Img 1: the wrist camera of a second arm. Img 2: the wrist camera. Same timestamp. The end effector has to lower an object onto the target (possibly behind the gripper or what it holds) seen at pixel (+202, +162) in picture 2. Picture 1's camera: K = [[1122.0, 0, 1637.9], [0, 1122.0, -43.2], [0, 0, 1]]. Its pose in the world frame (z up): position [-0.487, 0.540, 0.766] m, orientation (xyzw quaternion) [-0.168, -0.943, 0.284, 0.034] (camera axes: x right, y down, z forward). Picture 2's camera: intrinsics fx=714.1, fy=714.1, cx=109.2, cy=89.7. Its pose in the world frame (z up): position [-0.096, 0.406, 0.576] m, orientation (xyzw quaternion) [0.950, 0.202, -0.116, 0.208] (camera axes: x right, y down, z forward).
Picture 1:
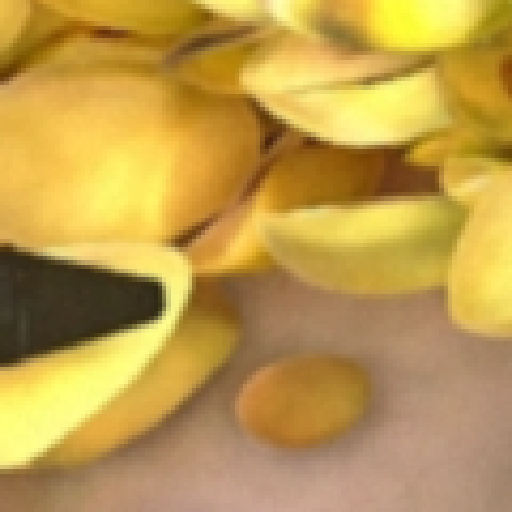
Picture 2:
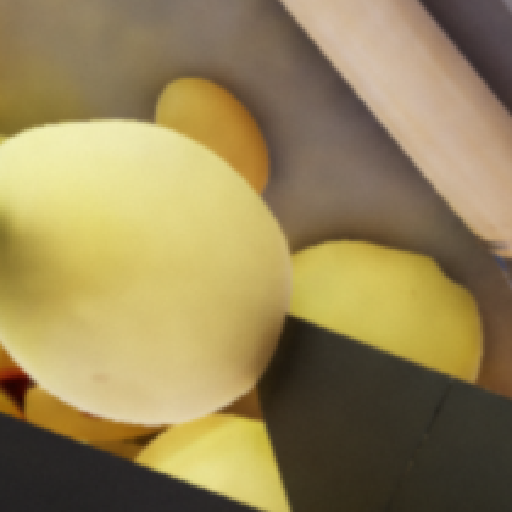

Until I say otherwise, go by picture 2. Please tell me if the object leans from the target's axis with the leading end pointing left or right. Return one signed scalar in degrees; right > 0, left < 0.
-12
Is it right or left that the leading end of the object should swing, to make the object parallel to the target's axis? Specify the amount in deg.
Right, 12°
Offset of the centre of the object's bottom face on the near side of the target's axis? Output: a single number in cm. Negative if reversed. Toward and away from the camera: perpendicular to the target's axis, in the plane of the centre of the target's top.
0.40
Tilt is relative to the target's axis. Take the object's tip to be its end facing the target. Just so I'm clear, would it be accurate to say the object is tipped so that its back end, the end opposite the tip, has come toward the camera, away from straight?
No
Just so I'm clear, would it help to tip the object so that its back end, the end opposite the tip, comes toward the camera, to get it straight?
Yes
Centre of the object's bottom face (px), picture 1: [81, 352]
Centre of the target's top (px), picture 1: [272, 391]
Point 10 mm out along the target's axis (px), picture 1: [238, 384]
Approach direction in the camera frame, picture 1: [0.03, 0.55, 0.84]
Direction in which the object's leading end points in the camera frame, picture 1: [0.27, 0.57, 0.77]
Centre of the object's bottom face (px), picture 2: [129, 256]
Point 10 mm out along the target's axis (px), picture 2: [194, 179]
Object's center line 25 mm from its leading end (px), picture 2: [110, 363]
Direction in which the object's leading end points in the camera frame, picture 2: [0.15, -0.54, 0.83]
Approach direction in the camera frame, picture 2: [0.30, -0.35, 0.89]
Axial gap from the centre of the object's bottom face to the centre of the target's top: 5.57 cm
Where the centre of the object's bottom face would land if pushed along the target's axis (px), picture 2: [187, 141]
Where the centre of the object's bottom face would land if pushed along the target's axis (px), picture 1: [289, 396]
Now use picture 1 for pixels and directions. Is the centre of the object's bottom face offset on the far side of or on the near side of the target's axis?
Near side
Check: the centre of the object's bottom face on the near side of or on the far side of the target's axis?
Near side
